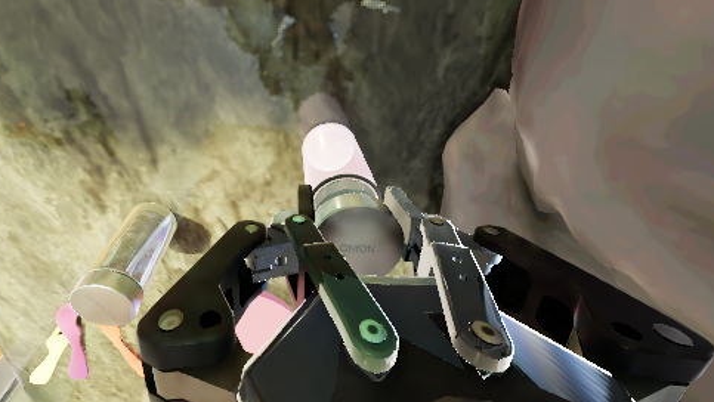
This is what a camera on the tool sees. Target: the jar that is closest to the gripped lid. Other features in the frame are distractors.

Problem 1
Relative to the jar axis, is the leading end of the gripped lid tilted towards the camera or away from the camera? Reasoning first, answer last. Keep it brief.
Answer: Leading end at [351, 232]
10 mm back along its center line: [355, 244]
If it were straight, that would be at [355, 247]
The difference has a component of 2.5 px towards the camera
At about 1.58 px/mm, that's 2.5 / 1.58 = 1.6 mm
Its rear end leans asin(1.6 / 10) = 9° that way, so its leading end points away from the camera
So: Away
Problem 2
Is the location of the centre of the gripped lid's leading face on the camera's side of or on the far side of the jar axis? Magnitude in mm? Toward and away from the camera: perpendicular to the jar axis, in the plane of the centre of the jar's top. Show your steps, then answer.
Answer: Leading end at [351, 232], jar at [347, 216]
Gap along the axis ≈ 18.6 mm
Pushed straight on, it lands at [345, 209]
Its miss has a component of 7.4 px towards the camera
Scale that way ≈ 1.43 px/mm
Offset = 7.4 / 1.43 = 5.2 mm
So: 5.2 mm to the camera's side
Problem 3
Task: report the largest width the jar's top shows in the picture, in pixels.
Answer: 68
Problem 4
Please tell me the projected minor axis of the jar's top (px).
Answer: 52
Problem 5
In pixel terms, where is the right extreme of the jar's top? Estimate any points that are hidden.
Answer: [381, 209]
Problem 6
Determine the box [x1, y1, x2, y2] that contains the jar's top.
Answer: [313, 188, 381, 242]
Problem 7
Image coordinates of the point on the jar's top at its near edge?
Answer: [340, 190]
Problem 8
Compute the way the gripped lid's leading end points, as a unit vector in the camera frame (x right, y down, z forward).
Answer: [0.01, -0.35, 0.94]
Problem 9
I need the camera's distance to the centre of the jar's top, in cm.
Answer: 17.6 cm
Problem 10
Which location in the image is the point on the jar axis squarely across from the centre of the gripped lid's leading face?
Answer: [353, 240]
